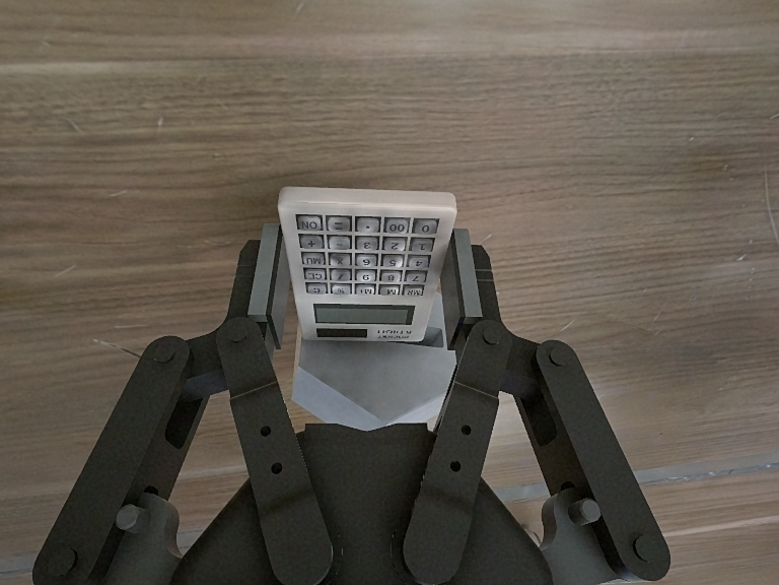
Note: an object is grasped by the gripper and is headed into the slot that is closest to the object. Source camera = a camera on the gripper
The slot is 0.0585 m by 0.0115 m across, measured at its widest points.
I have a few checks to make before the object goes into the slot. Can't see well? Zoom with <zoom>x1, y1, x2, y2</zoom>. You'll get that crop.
<zoom>250, 120, 600, 470</zoom>
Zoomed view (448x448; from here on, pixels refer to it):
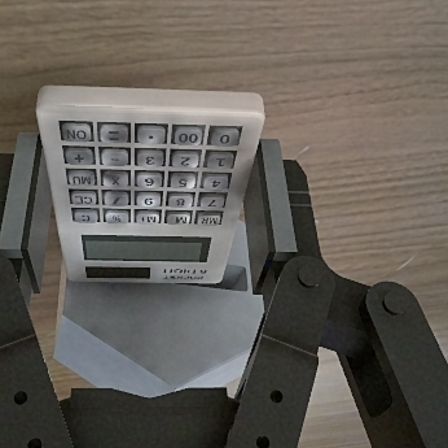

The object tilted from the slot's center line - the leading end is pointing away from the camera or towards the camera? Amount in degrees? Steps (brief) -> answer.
Leading end at (145, 273)
50 mm back along its center line: (148, 190)
If it were straight, that would be at (180, 186)
The difference has a component of 14.4 px towards the camera
At about 2.57 px/mm, that's 14.4 / 2.57 = 5.6 mm
Its tail end leans asin(5.6 / 50) = 6° that way, so its leading end points away from the camera
=> Away, 6 degrees

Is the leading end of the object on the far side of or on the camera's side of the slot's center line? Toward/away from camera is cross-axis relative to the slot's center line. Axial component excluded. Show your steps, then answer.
Leading end at (145, 273), slot at (174, 270)
Gap along the axis ≈ 5.0 mm
Pushed straight in, it lands at (142, 280)
Its miss has a component of 22.7 px towards the camera
Scale that way ≈ 2.25 px/mm
Offset = 22.7 / 2.25 = 10.1 mm
=> Camera's side

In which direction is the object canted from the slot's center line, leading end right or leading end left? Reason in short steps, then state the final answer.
Leading end at (145, 273)
50 mm back along its center line: (148, 190)
If it were straight, that would be at (180, 186)
The difference has a component of 27.5 px left
At about 3.43 px/mm, that's 27.5 / 3.43 = 8.0 mm
Its tail end leans asin(8.0 / 50) = 9° that way, so its leading end points right
=> Right
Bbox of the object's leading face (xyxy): [67, 263, 220, 284]
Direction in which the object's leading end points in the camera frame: [-0.07, 0.56, 0.83]
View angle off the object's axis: 29 degrees
